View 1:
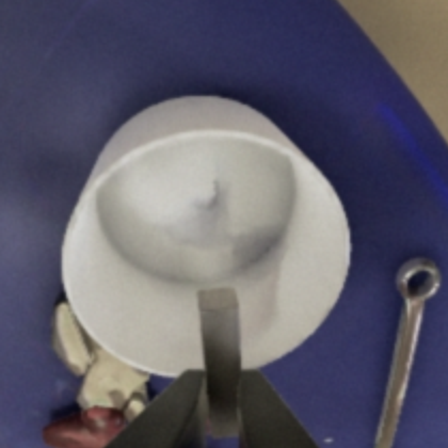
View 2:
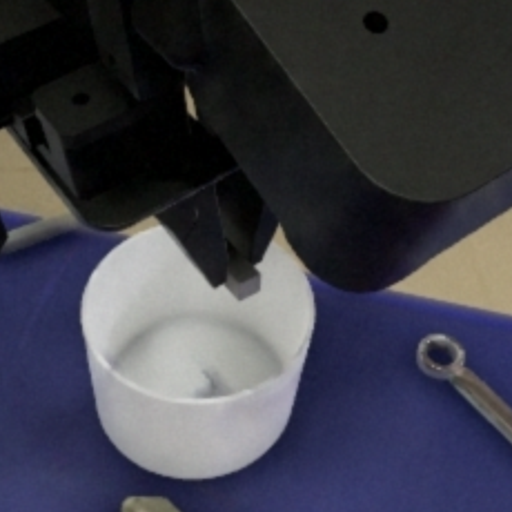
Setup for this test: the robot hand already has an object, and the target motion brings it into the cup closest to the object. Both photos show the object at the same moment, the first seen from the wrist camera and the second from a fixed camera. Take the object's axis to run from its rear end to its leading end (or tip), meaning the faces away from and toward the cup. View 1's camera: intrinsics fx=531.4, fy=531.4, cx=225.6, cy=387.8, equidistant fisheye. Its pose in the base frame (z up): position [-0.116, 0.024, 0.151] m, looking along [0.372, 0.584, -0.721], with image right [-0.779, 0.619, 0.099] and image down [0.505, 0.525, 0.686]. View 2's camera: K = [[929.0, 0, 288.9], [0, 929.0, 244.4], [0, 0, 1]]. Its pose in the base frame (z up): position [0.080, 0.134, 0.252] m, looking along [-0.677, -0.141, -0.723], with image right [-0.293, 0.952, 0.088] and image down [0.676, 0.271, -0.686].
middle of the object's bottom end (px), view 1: [220, 357]
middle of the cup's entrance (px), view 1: [208, 271]
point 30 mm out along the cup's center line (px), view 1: [220, 355]
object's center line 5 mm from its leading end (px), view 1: [222, 373]
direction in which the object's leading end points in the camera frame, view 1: [-0.11, -0.67, 0.73]
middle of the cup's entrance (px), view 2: [200, 303]
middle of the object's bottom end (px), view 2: [213, 258]
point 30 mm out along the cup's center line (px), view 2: [202, 230]
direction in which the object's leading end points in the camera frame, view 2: [-0.08, 0.70, 0.71]
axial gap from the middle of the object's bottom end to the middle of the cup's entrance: 24.1 mm
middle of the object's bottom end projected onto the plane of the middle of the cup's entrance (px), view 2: [211, 315]
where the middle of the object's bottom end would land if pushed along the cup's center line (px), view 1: [210, 291]
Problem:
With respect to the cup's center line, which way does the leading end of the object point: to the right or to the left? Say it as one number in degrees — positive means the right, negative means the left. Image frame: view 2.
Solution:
0.1
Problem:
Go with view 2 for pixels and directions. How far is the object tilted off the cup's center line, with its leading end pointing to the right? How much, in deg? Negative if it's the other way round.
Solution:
0.1
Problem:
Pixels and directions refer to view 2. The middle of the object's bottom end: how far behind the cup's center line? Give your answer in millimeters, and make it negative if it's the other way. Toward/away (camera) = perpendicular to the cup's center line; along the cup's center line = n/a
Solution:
-4.3
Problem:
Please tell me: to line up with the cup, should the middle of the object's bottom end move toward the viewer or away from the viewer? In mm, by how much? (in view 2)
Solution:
4.3 mm away
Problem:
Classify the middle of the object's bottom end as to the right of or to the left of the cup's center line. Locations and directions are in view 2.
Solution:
right
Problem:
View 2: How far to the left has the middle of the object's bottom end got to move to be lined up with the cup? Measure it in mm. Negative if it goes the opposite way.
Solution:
3.3
